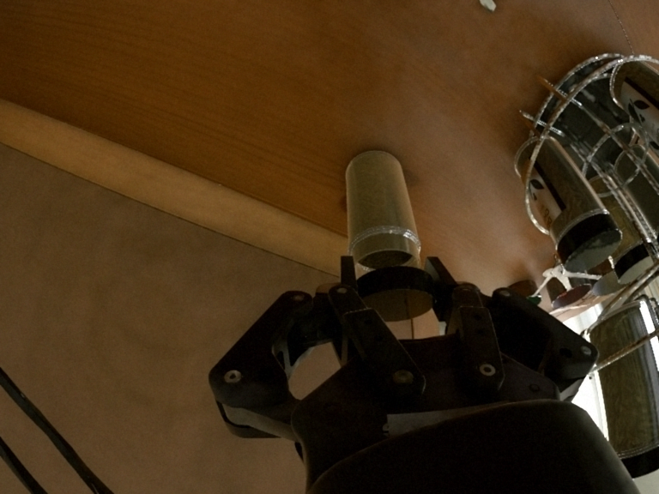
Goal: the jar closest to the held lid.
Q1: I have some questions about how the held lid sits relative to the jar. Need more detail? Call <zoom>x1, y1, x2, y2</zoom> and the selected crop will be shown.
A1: <zoom>320, 190, 480, 350</zoom>
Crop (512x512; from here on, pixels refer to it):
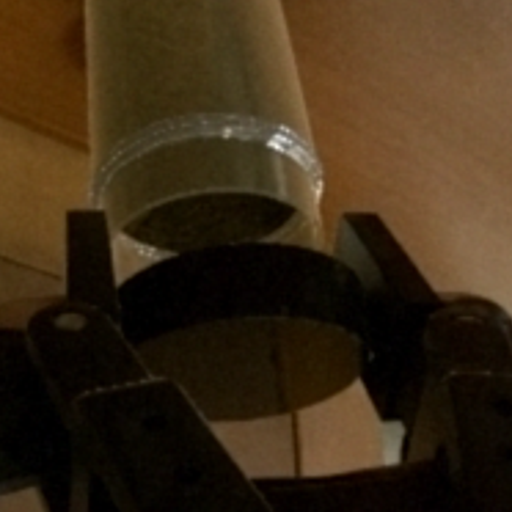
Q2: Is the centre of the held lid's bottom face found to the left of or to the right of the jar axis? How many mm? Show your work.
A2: Leading end at [233, 310], jar at [213, 255]
Gap along the axis ≈ 11.5 mm
Pushed straight on, it lands at [227, 254]
Its miss has a component of 14.1 px right
Scale that way ≈ 5.58 px/mm
Offset = 14.1 / 5.58 = 2.5 mm
Final answer: right, 2.5 mm
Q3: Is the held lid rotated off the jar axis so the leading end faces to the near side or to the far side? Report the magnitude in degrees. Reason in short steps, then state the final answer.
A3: Leading end at [233, 310]
10 mm back along its center line: [238, 363]
If it were straight, that would be at [239, 362]
The difference has a component of 1.0 px to the far side
At about 2.62 px/mm, that's 1.0 / 2.62 = 0.4 mm
Its back end leans asin(0.4 / 10) = 2° that way, so its leading end points to the near side
Final answer: near side, 2°
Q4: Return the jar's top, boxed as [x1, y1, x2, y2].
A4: [101, 187, 324, 311]
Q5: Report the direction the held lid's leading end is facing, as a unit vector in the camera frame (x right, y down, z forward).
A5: [0.02, -0.81, 0.58]
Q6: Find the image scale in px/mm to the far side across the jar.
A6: 3.0
